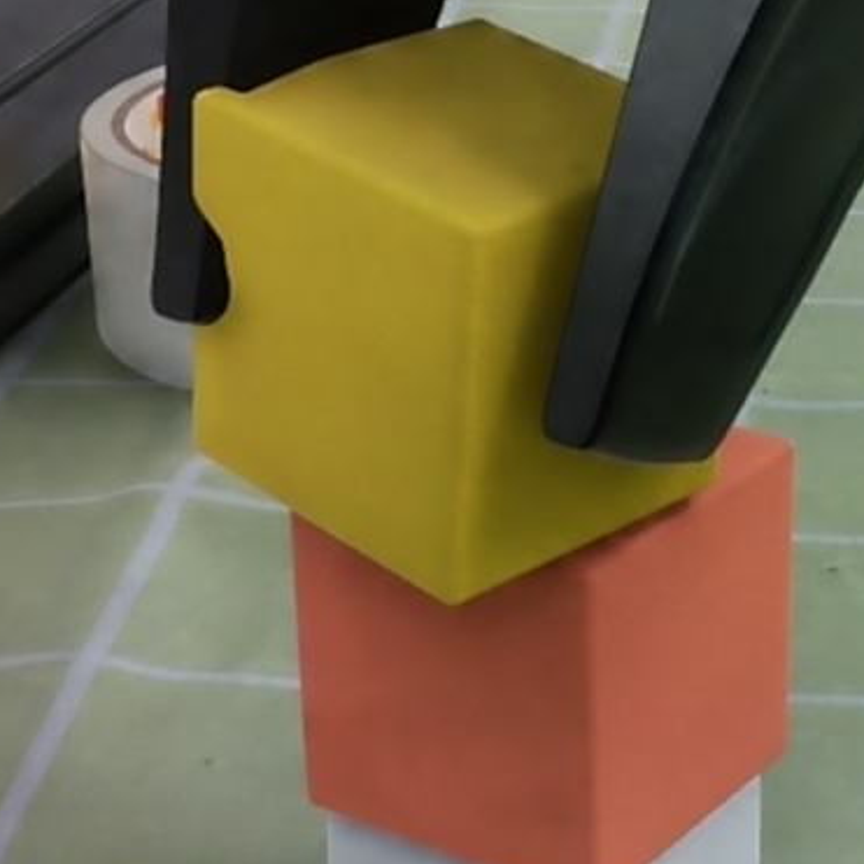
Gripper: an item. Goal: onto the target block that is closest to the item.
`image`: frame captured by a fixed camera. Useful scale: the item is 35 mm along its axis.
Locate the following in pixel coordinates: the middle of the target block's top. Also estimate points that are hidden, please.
(546, 457)
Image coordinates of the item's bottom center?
(457, 469)
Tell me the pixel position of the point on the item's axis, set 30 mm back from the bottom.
(473, 165)
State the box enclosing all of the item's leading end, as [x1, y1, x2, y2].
[188, 348, 720, 613]
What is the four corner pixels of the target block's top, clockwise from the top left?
(281, 480), (509, 359), (800, 436), (591, 574)
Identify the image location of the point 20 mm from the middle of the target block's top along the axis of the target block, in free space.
(542, 259)
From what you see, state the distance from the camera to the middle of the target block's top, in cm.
25.4 cm
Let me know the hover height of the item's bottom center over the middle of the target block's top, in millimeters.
3.2 mm
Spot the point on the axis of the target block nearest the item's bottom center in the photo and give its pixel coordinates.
(545, 426)
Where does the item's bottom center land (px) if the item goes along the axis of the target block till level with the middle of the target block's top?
(458, 502)
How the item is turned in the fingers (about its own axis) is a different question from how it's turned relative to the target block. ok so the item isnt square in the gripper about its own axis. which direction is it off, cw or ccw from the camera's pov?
cw
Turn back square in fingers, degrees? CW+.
-12°
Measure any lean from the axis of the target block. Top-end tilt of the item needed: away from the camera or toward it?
The top end needs tilting 5° away from the camera.
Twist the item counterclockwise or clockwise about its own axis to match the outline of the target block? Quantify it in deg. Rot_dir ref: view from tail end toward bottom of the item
Counterclockwise, 9°
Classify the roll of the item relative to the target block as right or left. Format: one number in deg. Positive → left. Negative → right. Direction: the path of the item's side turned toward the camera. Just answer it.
9
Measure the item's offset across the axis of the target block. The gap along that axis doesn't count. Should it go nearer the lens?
No
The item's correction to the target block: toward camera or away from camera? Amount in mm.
Away from camera, 9.2 mm.
